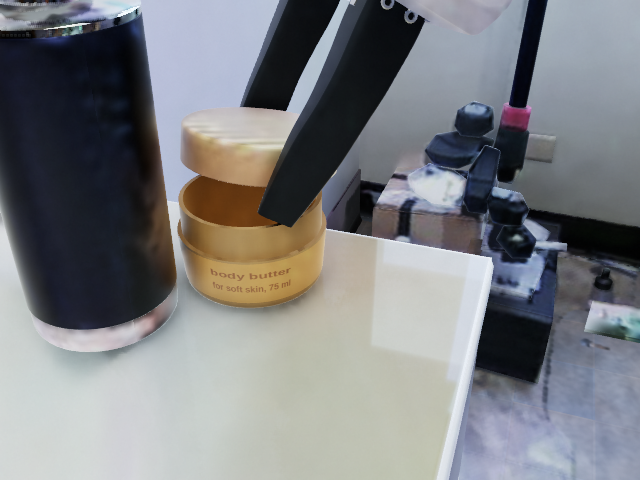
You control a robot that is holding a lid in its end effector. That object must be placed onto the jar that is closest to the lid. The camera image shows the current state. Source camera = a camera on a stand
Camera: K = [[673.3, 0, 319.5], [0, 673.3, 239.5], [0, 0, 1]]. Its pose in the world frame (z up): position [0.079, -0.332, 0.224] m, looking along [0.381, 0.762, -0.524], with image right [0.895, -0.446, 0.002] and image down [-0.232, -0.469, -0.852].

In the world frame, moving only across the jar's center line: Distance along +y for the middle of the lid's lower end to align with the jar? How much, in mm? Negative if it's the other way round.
-8.3
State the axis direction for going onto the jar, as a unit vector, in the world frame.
[0.00, 0.00, -1.00]
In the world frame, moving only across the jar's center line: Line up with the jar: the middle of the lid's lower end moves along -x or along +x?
-x
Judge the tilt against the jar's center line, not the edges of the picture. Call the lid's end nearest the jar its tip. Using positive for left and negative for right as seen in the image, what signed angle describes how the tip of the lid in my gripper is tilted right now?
7°
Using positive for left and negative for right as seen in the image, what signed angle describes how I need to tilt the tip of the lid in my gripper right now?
-7°
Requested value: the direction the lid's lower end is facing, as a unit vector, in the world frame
[-0.16, -0.09, -0.98]
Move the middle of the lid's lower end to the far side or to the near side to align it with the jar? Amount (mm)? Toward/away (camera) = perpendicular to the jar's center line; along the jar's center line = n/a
Near side, 10.7 mm
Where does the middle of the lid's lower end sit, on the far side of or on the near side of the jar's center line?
Far side
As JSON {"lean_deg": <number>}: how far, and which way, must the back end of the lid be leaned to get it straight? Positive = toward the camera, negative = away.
{"lean_deg": 8}
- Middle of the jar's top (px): [250, 193]
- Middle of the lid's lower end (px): [259, 161]
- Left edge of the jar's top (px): [177, 196]
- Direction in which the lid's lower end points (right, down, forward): [-0.11, 0.92, 0.39]
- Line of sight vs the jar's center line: 63 degrees
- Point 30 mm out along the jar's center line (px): [247, 131]
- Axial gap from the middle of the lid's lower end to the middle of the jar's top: 10.5 mm
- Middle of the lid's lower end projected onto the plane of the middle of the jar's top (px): [260, 182]
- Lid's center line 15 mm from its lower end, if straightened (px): [257, 131]
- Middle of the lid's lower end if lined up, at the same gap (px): [249, 172]
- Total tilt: 10 degrees
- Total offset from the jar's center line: 11.7 mm
